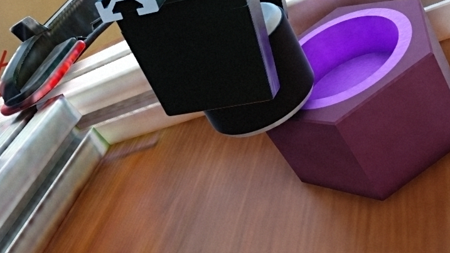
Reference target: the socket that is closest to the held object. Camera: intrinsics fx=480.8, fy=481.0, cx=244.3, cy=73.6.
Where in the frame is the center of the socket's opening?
(336, 55)
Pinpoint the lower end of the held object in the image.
(265, 102)
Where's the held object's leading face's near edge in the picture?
(276, 129)
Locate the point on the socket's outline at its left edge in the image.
(282, 89)
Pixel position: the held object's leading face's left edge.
(217, 127)
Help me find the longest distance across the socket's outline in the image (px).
130
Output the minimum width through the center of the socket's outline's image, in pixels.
64
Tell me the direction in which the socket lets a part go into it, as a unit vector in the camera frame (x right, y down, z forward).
[0.52, 0.74, 0.44]
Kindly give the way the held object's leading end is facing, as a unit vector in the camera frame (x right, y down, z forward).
[0.45, 0.79, 0.41]
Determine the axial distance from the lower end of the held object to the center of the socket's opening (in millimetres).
4
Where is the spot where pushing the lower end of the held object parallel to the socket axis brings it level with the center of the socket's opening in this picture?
(271, 111)
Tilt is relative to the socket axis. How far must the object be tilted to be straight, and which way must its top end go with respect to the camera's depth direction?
2 degrees, top end toward the camera
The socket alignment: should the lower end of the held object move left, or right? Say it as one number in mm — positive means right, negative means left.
25
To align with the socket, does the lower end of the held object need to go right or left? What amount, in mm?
25 mm right
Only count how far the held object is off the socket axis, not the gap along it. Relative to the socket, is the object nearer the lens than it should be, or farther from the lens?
Nearer
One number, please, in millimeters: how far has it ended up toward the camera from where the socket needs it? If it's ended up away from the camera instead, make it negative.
+8 mm
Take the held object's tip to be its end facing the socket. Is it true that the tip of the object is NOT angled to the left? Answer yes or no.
no
